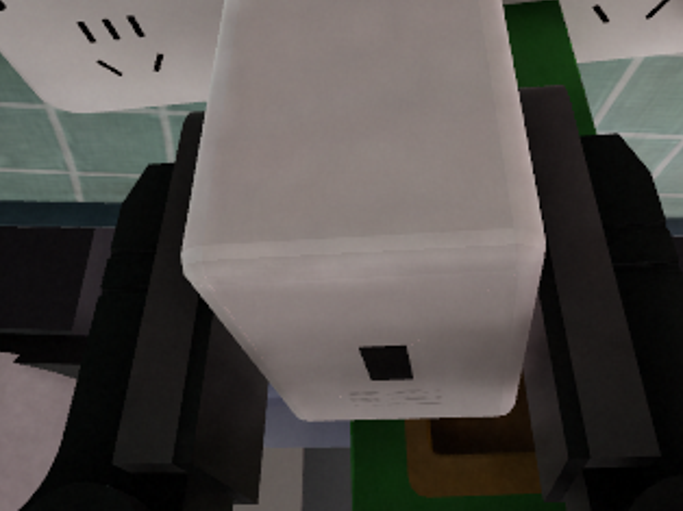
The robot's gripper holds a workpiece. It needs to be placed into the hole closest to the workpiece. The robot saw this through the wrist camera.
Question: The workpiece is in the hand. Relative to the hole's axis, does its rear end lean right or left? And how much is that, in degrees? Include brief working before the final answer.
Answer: Leading end at (396, 249)
30 mm back along its center line: (375, 133)
If it were straight, that would be at (372, 139)
The difference has a component of 3.1 px right
At about 8.8 px/mm, that's 3.1 / 8.8 = 0.4 mm
Its rear end leans asin(0.4 / 30) = 1° that way, so its leading end points left
So: right, 1°
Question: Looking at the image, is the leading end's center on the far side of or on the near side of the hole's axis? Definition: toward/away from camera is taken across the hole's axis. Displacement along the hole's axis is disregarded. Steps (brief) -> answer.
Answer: Leading end at (396, 249), hole at (498, 301)
Gap along the axis ≈ 28.0 mm
Pushed straight in, it lands at (411, 313)
Its miss has a component of 9.4 px to the near side
Scale that way ≈ 5.53 px/mm
Offset = 9.4 / 5.53 = 1.7 mm
So: near side
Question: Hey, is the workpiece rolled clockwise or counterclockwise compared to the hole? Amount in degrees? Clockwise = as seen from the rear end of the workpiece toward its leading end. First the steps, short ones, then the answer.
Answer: Across its leading end, its midline runs from (304, 254) to (491, 244)
Matched to the hole, that would run from (304, 256) to (491, 241)
So it's rolled about 1° clockwise
So: clockwise, 1°
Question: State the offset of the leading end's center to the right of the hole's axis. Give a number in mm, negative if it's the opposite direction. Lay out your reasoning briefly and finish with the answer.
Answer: Leading end at (396, 249), hole at (498, 301)
Gap along the axis ≈ 28.0 mm
Pushed straight in, it lands at (411, 313)
Its miss has a component of 87.7 px left
Scale that way ≈ 5.64 px/mm
Offset = 87.7 / 5.64 = 15.5 mm
So: -15.5
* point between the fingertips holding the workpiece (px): (380, 187)
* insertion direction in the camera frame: [0.15, 0.59, 0.79]
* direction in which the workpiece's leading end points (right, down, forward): [0.13, 0.61, 0.78]
